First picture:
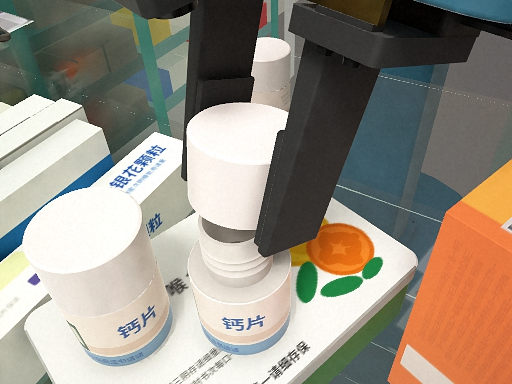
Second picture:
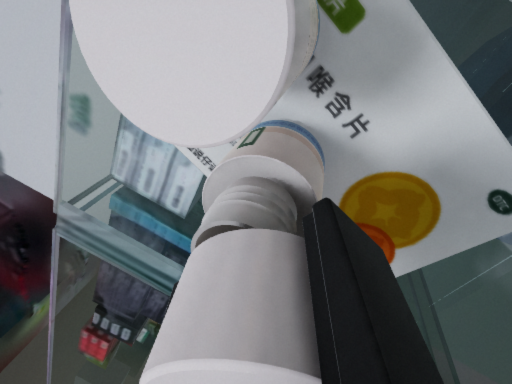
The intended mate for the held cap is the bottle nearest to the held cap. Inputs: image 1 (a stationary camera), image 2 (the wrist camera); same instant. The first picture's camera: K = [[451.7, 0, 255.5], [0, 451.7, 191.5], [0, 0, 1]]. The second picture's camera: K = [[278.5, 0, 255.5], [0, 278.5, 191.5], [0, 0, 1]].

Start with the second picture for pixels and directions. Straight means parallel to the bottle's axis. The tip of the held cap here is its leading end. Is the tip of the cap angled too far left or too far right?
Too far left
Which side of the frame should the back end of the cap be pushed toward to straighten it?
Left
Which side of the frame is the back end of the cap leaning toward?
Right
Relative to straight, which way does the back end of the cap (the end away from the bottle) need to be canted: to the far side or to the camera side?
Camera side
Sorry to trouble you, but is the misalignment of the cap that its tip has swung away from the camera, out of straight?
No
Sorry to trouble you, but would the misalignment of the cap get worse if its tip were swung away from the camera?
No
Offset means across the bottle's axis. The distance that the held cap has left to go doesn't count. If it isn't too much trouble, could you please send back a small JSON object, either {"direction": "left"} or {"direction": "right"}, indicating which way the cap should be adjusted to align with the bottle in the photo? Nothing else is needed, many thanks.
{"direction": "left"}
